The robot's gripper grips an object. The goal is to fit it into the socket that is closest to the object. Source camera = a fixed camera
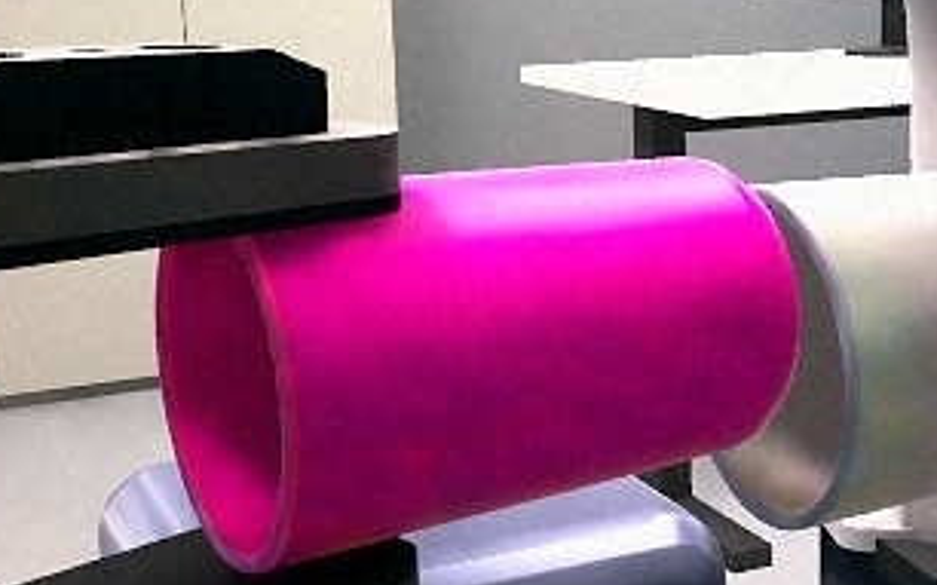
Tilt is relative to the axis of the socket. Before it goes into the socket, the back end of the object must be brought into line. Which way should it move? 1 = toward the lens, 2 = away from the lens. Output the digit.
2
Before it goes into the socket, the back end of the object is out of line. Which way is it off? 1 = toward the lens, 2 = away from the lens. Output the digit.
1
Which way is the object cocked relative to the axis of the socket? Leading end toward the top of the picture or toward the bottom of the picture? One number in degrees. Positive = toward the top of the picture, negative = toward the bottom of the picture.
1
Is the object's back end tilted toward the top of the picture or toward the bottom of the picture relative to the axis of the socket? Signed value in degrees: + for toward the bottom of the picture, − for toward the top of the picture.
1
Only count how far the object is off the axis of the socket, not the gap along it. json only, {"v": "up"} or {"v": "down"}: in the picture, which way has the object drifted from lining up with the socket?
{"v": "up"}
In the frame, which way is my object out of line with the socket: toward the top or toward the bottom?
top
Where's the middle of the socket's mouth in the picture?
(758, 358)
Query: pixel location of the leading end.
(728, 299)
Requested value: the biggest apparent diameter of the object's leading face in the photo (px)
267 px
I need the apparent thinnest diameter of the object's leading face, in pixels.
151 px
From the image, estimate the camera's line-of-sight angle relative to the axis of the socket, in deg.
62°
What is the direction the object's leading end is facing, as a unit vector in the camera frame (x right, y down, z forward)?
[0.81, -0.12, 0.57]
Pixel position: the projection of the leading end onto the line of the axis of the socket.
(731, 363)
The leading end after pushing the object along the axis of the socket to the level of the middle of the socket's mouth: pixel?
(755, 295)
